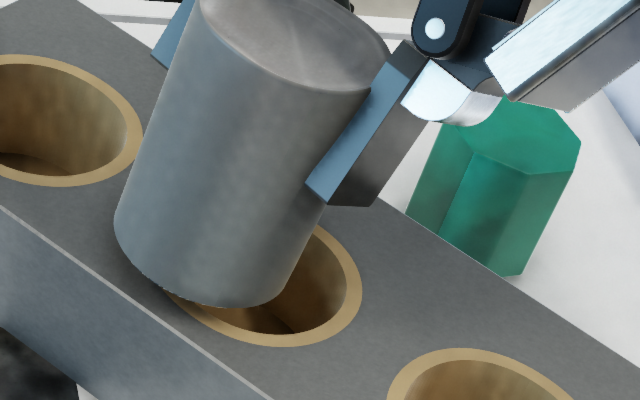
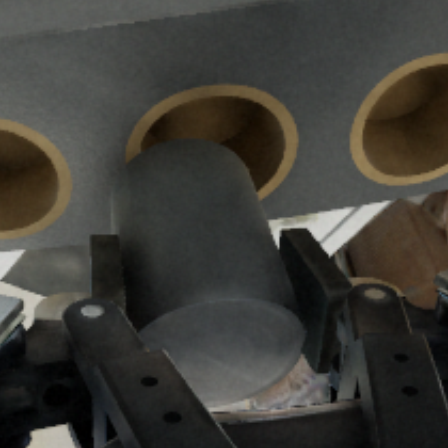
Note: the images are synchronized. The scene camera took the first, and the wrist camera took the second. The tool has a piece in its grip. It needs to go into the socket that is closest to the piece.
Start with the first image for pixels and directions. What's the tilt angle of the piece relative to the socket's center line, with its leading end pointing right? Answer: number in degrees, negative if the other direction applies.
-5

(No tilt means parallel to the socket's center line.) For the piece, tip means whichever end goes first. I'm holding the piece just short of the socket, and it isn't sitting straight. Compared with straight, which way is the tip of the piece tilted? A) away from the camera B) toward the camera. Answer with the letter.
B

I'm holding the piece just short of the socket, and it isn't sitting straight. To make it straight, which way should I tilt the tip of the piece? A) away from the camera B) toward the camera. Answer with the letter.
A

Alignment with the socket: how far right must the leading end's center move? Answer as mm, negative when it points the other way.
13.7

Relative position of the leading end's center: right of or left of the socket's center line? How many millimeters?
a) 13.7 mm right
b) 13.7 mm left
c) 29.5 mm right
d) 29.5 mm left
b

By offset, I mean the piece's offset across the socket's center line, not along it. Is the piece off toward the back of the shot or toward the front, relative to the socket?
Toward the front

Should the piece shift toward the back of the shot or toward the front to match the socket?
Toward the back
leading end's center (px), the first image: (201, 247)
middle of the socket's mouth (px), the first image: (256, 267)
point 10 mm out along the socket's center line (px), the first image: (267, 236)
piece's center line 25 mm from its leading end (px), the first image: (238, 164)
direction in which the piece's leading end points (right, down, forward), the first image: [-0.37, 0.76, 0.53]
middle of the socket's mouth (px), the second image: (212, 156)
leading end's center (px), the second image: (181, 196)
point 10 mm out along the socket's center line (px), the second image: (217, 179)
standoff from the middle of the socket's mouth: 4.6 mm
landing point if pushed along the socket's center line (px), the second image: (180, 185)
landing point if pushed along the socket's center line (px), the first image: (196, 261)
